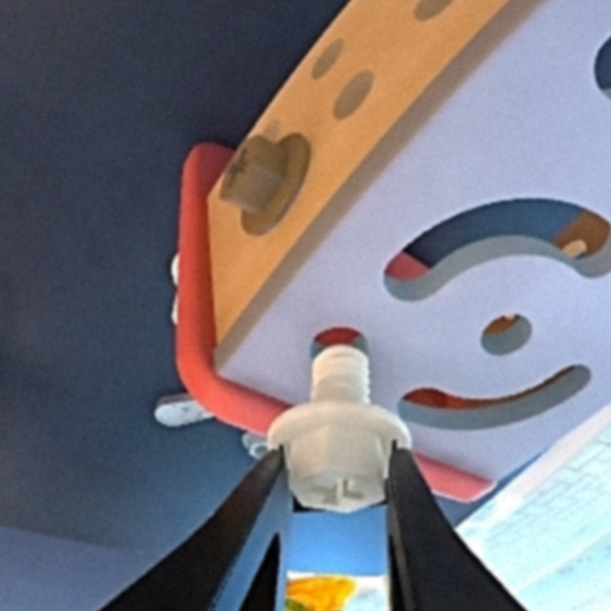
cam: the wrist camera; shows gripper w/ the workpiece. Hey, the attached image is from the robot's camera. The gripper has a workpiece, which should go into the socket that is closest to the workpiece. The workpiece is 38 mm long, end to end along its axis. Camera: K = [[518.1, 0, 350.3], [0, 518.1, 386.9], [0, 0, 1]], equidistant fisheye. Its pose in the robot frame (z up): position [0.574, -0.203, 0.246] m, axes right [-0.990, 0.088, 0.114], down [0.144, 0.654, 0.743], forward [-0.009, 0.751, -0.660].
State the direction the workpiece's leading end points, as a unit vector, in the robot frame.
[-0.13, -0.05, -0.99]
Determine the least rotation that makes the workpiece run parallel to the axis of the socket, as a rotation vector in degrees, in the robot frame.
[3, -7, 0]
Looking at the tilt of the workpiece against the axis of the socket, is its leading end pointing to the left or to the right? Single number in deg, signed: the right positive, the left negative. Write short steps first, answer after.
Leading end at (342, 358)
30 mm back along its center line: (340, 459)
If it were straight, that would be at (356, 454)
The difference has a component of 17.0 px to the left
At about 4.48 px/mm, that's 17.0 / 4.48 = 3.8 mm
Its back end leans asin(3.8 / 30) = 7° that way, so its leading end points to the right
=> 7
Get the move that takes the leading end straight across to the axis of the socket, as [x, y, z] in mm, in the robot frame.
[0.6, 0.4, 0.0]
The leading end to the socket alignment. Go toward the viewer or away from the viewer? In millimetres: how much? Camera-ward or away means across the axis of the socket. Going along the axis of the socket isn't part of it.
away, 0.4 mm
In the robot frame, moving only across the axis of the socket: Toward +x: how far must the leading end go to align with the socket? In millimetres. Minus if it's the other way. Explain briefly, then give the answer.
Move to the right ≈ -0.6 mm, along [-1.00, 0.00, 0.00]
Move away from the viewer ≈ 0.4 mm, along [0.00, 1.00, 0.00]
x: -0.6 × -1.0 + 0.4 × 0.0 = 0.6 mm
=> 0.6
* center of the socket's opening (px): (338, 349)
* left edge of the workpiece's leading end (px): (317, 359)
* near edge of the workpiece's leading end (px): (339, 341)
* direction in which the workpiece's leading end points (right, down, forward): [0.01, -0.79, 0.61]
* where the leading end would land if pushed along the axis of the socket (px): (340, 347)
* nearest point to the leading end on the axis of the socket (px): (340, 359)
